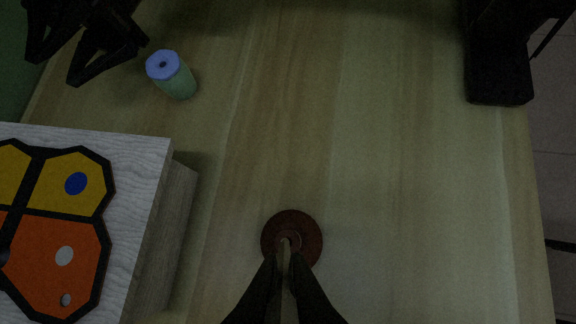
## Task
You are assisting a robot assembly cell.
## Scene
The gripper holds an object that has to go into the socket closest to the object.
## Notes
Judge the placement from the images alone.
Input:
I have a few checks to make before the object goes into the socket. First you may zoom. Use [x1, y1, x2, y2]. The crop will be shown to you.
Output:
[230, 200, 330, 300]
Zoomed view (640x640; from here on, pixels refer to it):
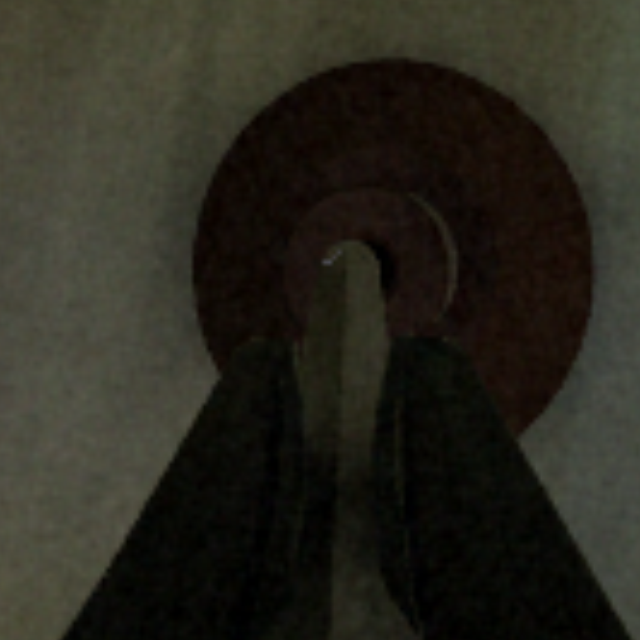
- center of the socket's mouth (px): (363, 271)
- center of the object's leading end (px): (349, 265)
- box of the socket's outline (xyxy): [329, 235, 397, 307]
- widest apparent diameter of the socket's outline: 72 px
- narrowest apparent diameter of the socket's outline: 67 px
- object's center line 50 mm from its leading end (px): (347, 322)
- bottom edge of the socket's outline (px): (363, 307)
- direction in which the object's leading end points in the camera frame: [-0.01, 0.20, 0.98]
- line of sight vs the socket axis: 5 degrees

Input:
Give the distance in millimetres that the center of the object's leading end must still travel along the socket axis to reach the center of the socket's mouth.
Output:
Hard to tell when looking along the axis: roughly 18 to 44 mm. A side view would settle it.
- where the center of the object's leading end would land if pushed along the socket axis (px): (372, 259)

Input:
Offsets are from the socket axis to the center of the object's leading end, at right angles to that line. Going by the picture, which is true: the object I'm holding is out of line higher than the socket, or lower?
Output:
higher

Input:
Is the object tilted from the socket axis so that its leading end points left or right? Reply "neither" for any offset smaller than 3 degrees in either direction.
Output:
left

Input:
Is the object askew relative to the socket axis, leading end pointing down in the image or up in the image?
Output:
up

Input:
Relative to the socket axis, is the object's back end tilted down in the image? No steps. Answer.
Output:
yes
